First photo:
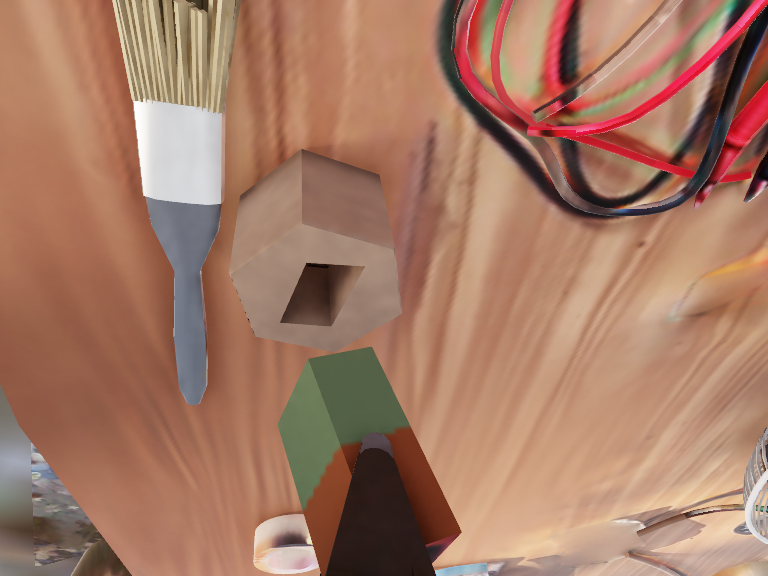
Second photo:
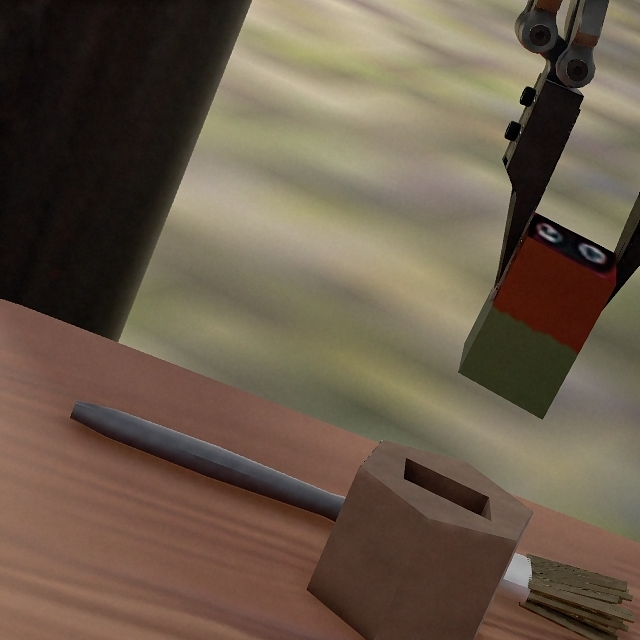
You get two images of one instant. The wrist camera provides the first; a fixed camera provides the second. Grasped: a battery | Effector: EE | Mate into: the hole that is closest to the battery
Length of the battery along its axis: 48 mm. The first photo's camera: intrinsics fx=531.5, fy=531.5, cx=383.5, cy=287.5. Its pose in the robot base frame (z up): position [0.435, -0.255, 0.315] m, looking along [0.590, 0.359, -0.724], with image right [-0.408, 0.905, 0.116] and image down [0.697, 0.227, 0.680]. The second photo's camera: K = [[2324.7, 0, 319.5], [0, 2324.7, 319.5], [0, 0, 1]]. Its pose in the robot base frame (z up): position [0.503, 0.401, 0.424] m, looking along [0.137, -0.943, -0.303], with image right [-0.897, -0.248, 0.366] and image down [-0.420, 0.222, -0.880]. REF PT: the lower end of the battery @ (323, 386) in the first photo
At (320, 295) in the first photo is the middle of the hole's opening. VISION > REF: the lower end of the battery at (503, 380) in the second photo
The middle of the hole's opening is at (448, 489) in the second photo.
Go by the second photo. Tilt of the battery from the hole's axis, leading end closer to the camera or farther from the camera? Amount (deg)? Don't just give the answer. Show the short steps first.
If it were straight, the battery would be seen about 73° from end-on
It's seen about 58° from end-on
Its back end leans 73 - 58 = 15° closer to the camera, so its leading end points farther from the camera
Answer: 15° farther

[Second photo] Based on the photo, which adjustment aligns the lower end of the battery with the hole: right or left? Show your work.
Leading end at (503, 380), hole at (448, 489)
Gap along the axis ≈ 35.3 mm
Pushed straight in, it lands at (454, 490)
Its miss has a component of 6.0 px right
Scale that way ≈ 3.57 px/mm
Offset = 6.0 / 3.57 = 1.7 mm
Answer: left

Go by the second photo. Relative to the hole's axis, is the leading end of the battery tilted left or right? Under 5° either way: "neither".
neither

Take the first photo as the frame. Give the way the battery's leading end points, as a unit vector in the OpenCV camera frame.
[-0.37, -0.67, 0.65]

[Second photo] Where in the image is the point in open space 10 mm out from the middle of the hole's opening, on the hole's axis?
(461, 458)

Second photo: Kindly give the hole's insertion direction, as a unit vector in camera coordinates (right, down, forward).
[-0.37, 0.88, 0.30]

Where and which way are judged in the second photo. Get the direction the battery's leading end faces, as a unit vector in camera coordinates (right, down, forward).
[-0.35, 0.77, 0.54]

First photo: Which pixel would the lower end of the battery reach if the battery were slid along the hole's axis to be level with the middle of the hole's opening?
(319, 291)

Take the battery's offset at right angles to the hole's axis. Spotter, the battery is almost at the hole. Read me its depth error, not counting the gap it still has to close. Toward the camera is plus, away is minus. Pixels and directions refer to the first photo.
+1.9 mm
